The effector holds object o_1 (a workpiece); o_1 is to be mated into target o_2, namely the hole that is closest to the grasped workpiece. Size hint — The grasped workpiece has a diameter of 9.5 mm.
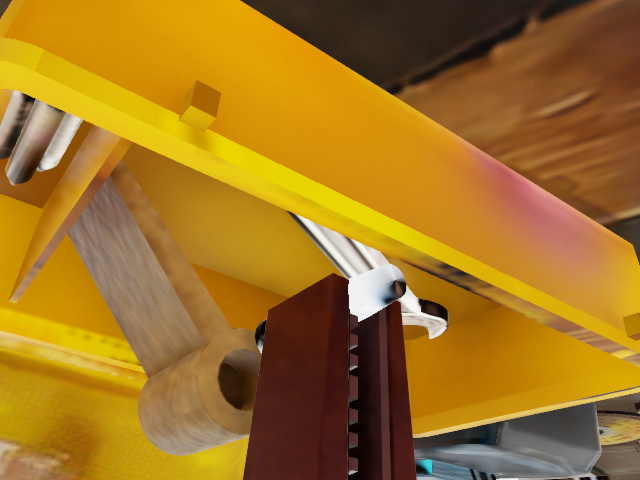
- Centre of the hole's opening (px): (246, 379)
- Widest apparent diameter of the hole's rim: 63 px
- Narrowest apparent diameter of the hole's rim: 54 px
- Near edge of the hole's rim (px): (220, 392)
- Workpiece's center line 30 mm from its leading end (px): (362, 295)
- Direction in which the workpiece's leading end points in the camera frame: [-0.63, 0.39, 0.67]
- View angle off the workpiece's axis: 39.5°
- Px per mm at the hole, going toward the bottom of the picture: 4.3
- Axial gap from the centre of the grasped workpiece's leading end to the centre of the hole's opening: 12 mm
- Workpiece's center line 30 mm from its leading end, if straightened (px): (355, 297)
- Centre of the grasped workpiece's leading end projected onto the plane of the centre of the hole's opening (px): (247, 352)

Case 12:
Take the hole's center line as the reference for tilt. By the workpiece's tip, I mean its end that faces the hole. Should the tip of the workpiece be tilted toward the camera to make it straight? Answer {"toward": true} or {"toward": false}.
{"toward": false}

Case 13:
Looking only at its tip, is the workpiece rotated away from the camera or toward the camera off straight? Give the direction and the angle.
Toward the camera, 3.7°

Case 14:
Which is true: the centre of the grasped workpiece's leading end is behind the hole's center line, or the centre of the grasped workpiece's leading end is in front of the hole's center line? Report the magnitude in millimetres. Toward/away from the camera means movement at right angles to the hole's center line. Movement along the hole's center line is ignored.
Behind, 3 mm

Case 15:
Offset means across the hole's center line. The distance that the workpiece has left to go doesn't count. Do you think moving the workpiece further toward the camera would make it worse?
No
